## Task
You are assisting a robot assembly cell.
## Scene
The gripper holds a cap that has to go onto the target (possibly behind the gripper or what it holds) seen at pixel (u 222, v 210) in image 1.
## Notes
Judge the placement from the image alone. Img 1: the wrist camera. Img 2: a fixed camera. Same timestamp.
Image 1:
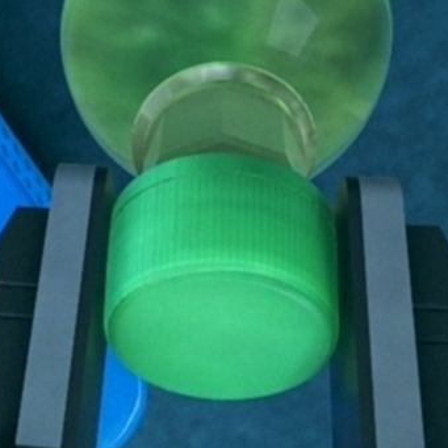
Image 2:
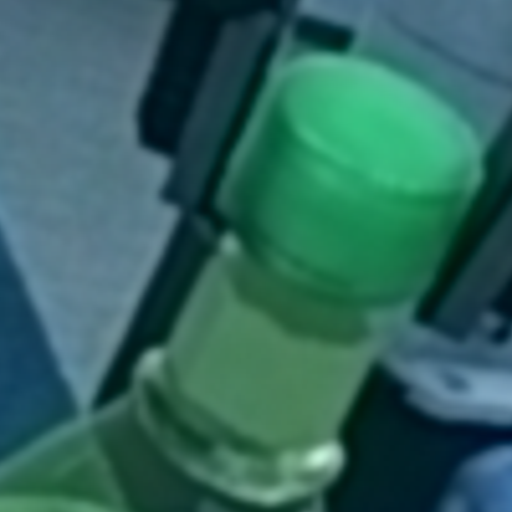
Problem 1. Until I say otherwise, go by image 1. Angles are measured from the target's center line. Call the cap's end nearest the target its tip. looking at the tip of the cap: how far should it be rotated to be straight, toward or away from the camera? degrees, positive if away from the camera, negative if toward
+15.4°

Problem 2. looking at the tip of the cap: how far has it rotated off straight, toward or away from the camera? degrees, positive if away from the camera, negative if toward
-15.4°
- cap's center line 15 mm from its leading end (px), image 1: (219, 319)
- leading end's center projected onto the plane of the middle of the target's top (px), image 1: (221, 193)
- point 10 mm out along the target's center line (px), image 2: (326, 233)
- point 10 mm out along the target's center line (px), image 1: (222, 249)
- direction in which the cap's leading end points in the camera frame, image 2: [-0.35, 0.82, 0.45]
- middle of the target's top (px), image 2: (294, 299)
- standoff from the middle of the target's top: 10 mm
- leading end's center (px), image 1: (221, 229)
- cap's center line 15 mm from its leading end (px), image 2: (370, 141)
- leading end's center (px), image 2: (325, 229)

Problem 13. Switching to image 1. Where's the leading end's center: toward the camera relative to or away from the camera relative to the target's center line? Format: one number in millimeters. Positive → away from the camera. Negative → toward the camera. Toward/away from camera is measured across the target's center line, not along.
-3
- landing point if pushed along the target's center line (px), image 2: (295, 290)
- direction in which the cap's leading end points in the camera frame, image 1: [0.09, -0.70, 0.71]

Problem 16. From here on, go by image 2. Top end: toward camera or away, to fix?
away

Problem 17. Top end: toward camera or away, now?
toward
